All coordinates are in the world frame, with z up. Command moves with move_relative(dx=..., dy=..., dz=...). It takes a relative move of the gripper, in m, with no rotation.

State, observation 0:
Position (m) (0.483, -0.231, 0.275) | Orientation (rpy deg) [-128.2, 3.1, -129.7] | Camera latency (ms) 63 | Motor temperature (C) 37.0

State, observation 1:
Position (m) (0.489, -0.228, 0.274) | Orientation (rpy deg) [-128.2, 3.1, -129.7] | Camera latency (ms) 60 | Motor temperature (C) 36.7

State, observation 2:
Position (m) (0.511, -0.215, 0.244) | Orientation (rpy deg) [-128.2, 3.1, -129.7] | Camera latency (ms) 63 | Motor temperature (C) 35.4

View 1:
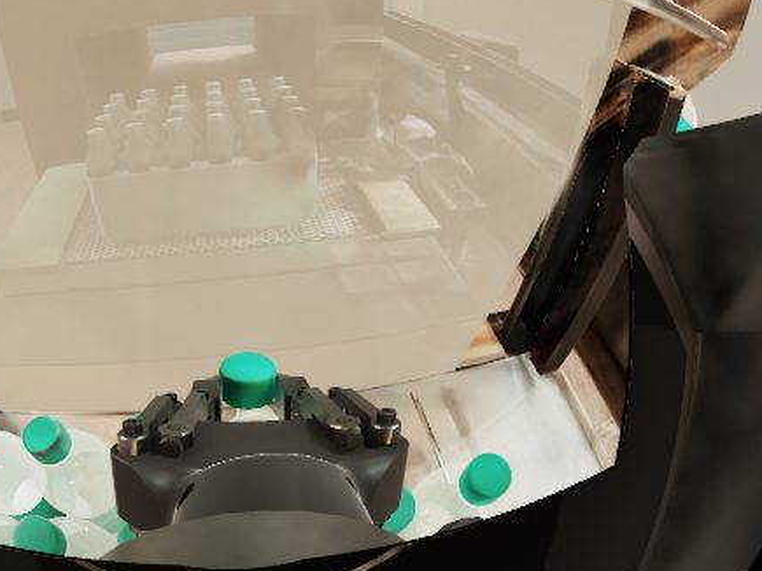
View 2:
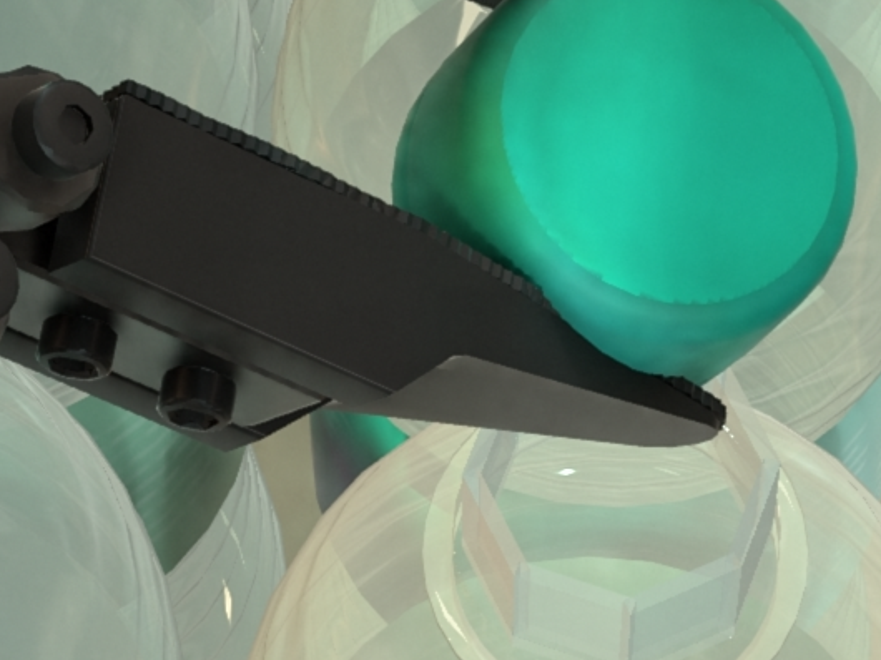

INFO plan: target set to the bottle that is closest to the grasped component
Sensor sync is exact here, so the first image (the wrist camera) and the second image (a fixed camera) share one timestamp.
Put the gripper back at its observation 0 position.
move_relative(dx=-0.028, dy=-0.016, dz=0.031)
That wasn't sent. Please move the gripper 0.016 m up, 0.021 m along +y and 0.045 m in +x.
move_relative(dx=0.045, dy=0.021, dz=0.016)
